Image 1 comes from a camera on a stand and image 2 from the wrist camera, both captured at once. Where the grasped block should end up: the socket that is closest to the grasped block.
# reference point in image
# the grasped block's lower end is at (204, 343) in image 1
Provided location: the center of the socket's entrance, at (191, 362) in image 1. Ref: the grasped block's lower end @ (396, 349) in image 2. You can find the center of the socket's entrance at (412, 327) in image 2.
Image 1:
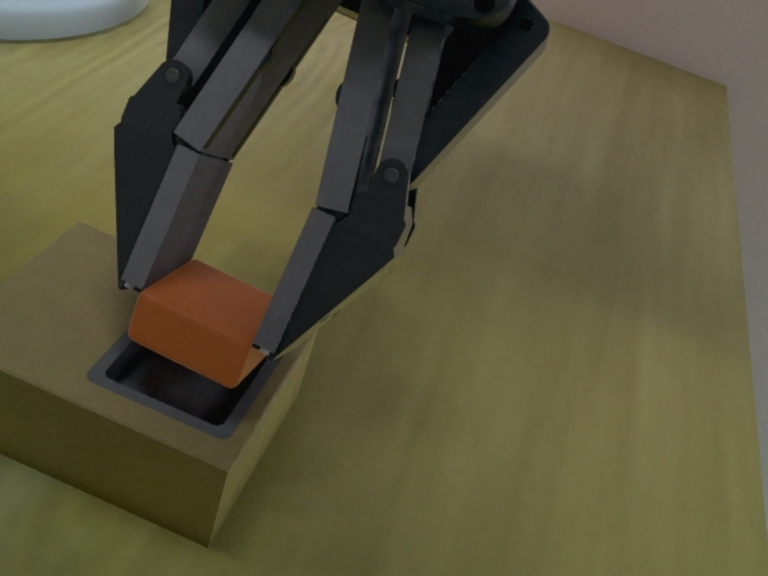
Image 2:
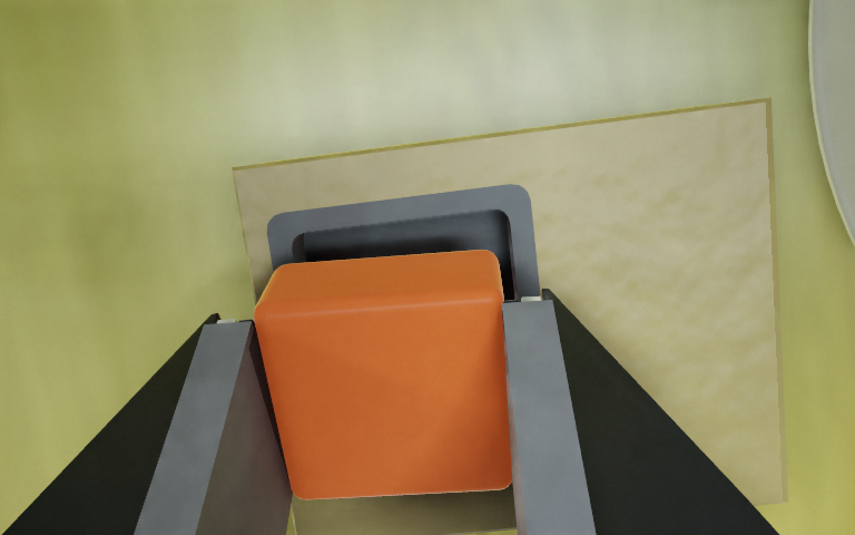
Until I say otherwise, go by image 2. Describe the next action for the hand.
Swing the grasped block's rear end 3 degrees left and 14 degrees towards the camera, pivoting on its leading end. Twist it 2 degrees counterclockwise, as seen from its rear end. Shift the grasped block 1.6 mm right and 1.7 mm towards the camera. Then guide it straight in.

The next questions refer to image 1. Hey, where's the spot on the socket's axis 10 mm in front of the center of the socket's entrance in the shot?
(196, 335)

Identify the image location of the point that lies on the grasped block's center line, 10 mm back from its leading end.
(215, 311)

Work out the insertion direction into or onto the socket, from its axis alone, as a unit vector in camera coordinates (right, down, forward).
[-0.27, 0.76, 0.59]

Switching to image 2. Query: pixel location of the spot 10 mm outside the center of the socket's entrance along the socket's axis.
(408, 346)

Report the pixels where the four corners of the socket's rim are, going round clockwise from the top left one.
(289, 234), (508, 207), (531, 417), (322, 439)

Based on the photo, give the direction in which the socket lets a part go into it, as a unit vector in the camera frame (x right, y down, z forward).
[0.03, -0.18, 0.98]

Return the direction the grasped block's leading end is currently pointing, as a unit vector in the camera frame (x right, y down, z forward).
[0.03, -0.42, 0.91]

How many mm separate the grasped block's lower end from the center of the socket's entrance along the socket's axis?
7.4 mm

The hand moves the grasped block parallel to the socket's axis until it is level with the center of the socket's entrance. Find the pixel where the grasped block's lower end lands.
(400, 335)

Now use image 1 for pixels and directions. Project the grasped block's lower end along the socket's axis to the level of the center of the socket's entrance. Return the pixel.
(199, 363)
